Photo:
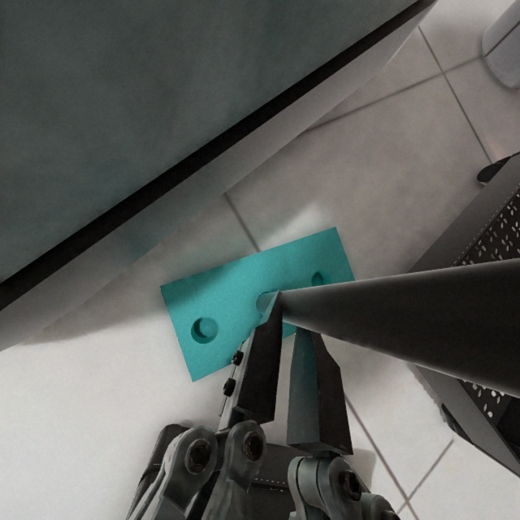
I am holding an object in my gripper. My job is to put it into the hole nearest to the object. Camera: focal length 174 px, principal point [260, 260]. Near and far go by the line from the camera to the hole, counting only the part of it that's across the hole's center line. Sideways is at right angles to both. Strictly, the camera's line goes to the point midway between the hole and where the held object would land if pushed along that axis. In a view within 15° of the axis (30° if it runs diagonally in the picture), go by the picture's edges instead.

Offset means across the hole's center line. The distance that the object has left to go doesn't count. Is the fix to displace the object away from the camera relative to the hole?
Yes
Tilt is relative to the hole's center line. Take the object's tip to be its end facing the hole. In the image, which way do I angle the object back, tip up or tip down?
Tip up
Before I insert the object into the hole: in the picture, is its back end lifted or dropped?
Lifted
